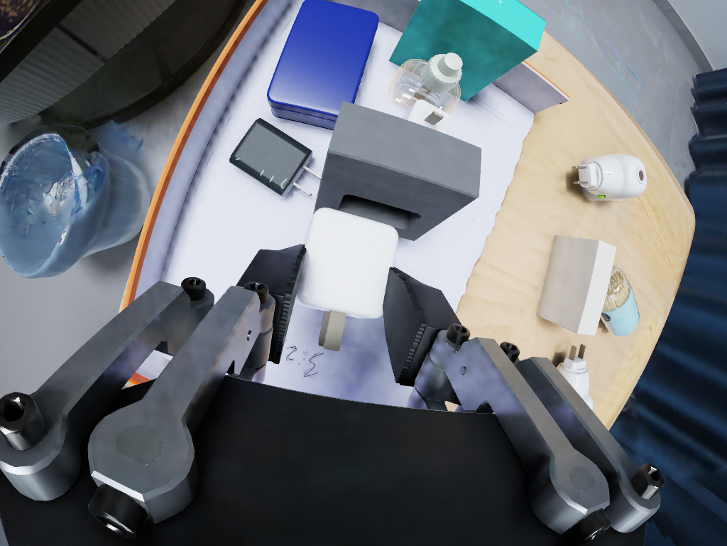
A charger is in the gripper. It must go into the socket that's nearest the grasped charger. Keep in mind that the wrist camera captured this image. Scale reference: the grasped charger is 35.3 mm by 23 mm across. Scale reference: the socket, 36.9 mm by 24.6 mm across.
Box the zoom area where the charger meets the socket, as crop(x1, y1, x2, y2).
crop(190, 70, 540, 420)
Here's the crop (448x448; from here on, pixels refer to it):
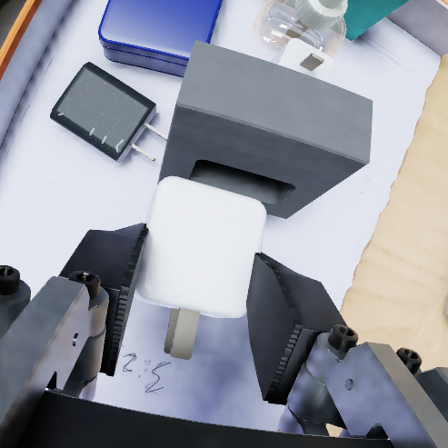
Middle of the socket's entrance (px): (240, 183)
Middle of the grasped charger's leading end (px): (208, 194)
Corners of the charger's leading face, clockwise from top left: (167, 170), (266, 199), (242, 214), (156, 191)
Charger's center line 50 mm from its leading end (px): (177, 348)
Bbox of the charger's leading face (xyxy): [156, 170, 266, 214]
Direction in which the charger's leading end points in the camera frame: [0.19, -0.97, 0.18]
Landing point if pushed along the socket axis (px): (216, 160)
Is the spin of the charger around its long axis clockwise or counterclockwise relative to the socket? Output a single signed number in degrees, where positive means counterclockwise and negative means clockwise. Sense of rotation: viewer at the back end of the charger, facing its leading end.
-5.0
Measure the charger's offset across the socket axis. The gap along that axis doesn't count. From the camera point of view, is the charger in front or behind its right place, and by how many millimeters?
In front, 16 mm
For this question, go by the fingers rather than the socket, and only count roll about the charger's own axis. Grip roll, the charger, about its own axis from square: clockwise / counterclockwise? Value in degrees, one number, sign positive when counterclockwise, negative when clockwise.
-6.3
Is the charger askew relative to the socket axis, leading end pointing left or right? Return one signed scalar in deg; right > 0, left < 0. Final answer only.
-0.5
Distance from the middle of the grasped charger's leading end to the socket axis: 19 mm
